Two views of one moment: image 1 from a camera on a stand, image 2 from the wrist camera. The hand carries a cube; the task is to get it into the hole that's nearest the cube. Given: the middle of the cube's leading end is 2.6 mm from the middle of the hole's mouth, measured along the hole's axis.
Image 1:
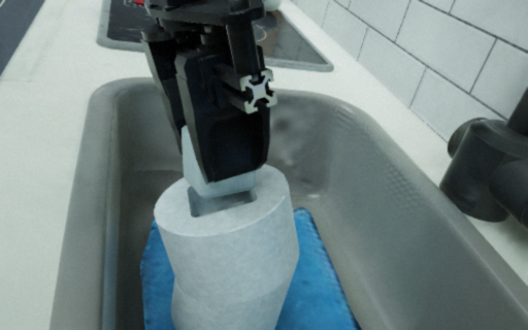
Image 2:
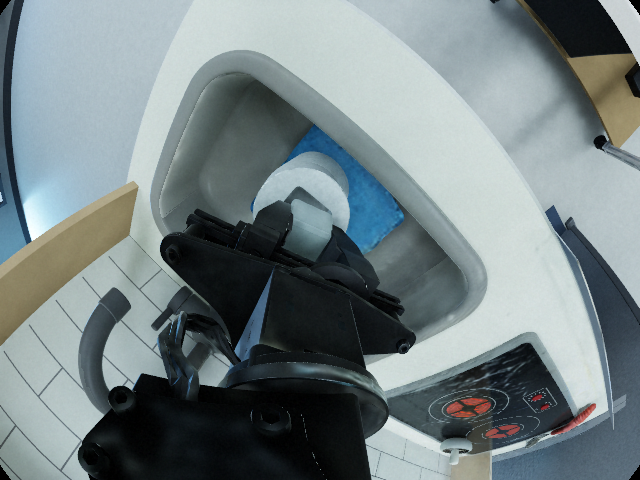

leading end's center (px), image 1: [219, 184]
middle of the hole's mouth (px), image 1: [220, 193]
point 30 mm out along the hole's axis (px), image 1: [204, 128]
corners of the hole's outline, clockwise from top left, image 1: [186, 187], [245, 171], [258, 200], [191, 219]
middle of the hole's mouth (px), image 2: [301, 216]
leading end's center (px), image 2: [305, 222]
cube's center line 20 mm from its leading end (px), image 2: [301, 241]
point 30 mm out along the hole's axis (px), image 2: [301, 236]
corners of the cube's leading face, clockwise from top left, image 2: [294, 196], [333, 214], [315, 245], [278, 229]
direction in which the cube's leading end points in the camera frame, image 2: [0.05, -0.55, 0.83]
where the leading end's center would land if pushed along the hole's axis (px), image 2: [305, 220]
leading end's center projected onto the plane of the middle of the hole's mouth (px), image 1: [220, 189]
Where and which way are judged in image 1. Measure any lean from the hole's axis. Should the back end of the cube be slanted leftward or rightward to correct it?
It should be slanted leftward.
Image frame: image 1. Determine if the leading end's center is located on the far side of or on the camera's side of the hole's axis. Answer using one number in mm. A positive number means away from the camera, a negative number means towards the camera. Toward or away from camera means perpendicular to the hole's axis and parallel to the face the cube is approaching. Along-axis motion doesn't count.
+3.6
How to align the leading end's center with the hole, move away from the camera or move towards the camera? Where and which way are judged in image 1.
towards
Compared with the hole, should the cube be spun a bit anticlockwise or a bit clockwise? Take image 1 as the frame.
clockwise
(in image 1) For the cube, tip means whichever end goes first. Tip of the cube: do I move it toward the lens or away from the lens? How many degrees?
Away from the lens, 2°
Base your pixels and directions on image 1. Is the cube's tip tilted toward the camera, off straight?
Yes.
